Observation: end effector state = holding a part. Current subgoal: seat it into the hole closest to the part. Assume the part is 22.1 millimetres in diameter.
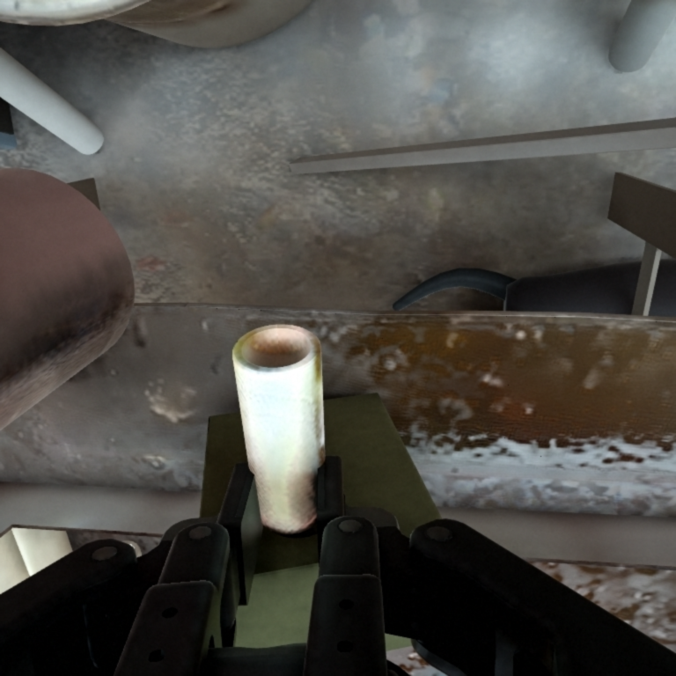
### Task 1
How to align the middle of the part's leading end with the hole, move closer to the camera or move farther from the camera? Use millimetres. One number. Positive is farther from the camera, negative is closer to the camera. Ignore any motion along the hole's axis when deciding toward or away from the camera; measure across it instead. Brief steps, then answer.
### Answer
Leading end at [291, 504], hole at [301, 510]
Gap along the axis ≈ 3.0 mm
Pushed straight in, it lands at [292, 512]
Its miss has a component of 0.4 px closer to the camera
Scale that way ≈ 2.14 px/mm
Offset = 0.4 / 2.14 = 0.2 mm
Answer: 0.2
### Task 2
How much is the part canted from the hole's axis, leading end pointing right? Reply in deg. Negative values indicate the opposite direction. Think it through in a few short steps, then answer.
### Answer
Leading end at [291, 504]
50 mm back along its center line: [279, 377]
If it were straight, that would be at [273, 359]
The difference has a component of 4.2 px right
At about 3.76 px/mm, that's 4.2 / 3.76 = 1.1 mm
Its tail end leans asin(1.1 / 50) = 1° that way, so its leading end points left
Answer: -1
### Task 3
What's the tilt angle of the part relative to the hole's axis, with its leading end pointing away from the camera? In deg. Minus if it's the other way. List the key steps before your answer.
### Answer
Leading end at [291, 504]
50 mm back along its center line: [279, 377]
If it were straight, that would be at [273, 359]
The difference has a component of 15.5 px closer to the camera
At about 1.59 px/mm, that's 15.5 / 1.59 = 9.7 mm
Its tail end leans asin(9.7 / 50) = 11° that way, so its leading end points farther from the camera
Answer: 11
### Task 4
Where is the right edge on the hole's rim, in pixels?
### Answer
[338, 504]
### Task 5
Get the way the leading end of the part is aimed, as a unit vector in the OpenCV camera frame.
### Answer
[0.01, 0.83, 0.55]
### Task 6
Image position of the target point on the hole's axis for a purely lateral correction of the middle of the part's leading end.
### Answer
[300, 502]
